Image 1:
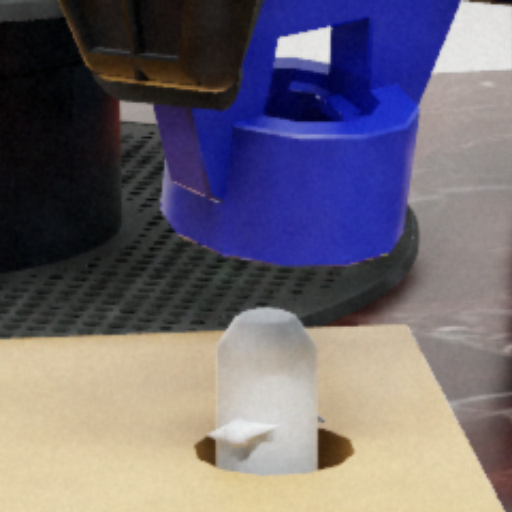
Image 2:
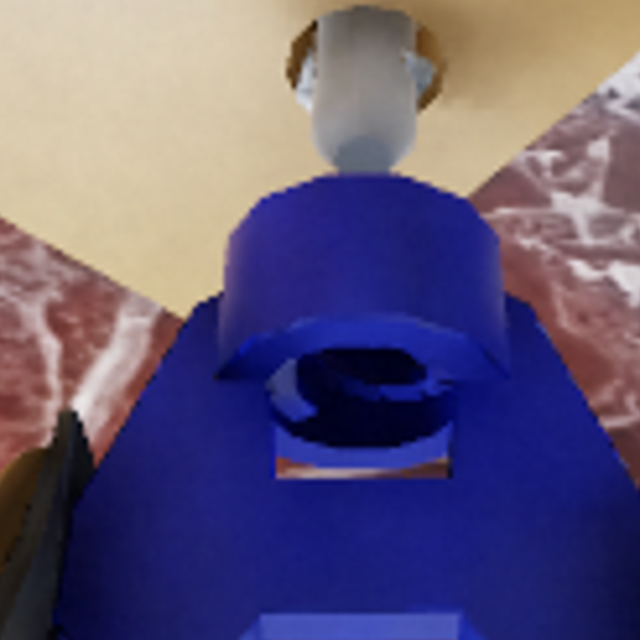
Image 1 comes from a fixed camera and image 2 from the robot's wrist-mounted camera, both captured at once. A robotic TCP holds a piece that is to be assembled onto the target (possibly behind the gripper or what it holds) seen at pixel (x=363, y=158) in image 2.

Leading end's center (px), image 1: (281, 225)
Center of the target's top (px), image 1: (266, 315)
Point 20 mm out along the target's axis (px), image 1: (265, 97)
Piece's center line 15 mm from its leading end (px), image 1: (300, 65)
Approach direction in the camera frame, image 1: [0.02, 0.94, 0.34]
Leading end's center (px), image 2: (363, 252)
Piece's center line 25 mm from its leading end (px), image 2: (361, 586)
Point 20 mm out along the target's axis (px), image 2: (360, 357)
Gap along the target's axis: 9 mm
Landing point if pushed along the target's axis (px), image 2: (364, 174)
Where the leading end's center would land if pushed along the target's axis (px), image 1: (281, 318)
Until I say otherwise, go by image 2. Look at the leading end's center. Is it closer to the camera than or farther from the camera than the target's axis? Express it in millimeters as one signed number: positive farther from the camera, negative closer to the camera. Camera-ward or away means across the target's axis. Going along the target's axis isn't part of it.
+2
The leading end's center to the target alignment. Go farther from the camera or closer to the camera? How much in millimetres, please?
Closer, 2 mm
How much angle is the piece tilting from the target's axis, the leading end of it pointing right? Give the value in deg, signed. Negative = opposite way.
0
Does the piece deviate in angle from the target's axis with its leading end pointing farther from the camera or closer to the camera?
Closer
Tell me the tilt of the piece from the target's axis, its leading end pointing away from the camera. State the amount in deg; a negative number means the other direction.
-9
